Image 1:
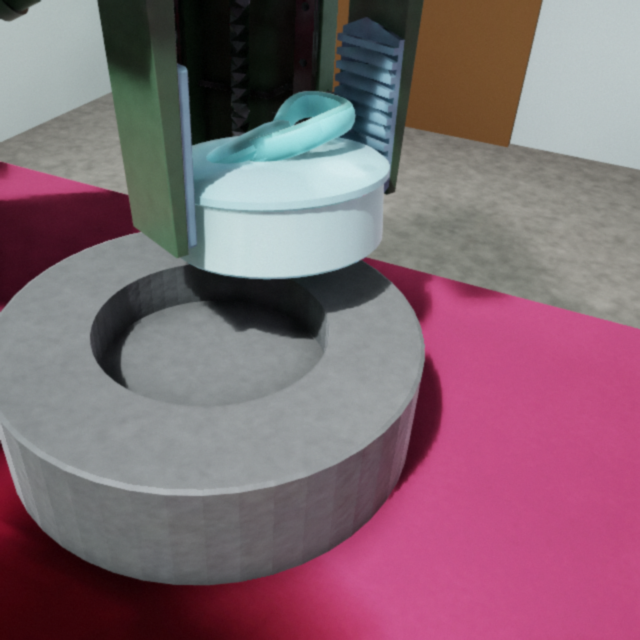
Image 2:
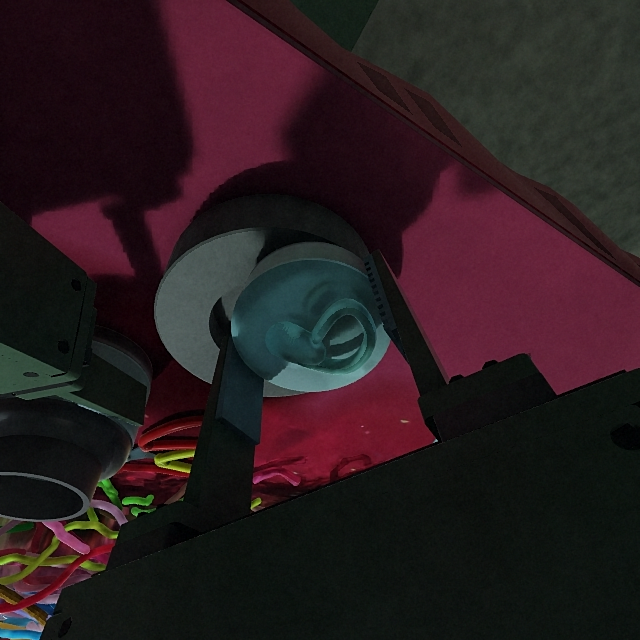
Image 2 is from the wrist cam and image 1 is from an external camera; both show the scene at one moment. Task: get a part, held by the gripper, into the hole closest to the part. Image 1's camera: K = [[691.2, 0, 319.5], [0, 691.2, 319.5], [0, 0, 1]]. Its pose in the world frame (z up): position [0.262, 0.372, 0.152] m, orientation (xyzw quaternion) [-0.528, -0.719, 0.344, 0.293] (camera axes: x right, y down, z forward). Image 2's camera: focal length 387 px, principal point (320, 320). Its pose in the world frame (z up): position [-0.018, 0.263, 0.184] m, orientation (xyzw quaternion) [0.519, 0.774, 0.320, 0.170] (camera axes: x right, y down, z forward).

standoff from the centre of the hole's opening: 13 mm
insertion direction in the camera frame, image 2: [-0.07, -0.67, 0.74]
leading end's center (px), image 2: (312, 305)
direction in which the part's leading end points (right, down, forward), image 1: [0.01, 0.88, 0.47]
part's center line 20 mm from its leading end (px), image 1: (274, 172)

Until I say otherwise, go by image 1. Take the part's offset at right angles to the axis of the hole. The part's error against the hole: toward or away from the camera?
Away
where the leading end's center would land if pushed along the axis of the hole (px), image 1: (276, 272)
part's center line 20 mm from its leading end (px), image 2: (312, 330)

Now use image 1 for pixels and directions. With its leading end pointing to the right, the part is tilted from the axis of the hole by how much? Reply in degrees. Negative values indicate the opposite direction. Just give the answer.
3

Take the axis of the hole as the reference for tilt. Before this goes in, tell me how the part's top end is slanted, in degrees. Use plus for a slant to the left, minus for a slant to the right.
+3°
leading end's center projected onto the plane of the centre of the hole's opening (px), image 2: (310, 288)

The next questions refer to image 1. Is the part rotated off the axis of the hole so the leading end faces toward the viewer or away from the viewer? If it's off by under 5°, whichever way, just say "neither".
toward

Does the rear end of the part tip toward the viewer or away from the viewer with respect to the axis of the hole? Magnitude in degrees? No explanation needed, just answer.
away, 8°
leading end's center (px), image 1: (277, 236)
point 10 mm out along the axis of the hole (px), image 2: (272, 342)
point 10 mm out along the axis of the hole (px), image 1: (211, 295)
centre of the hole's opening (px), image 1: (212, 324)
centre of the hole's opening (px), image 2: (273, 329)
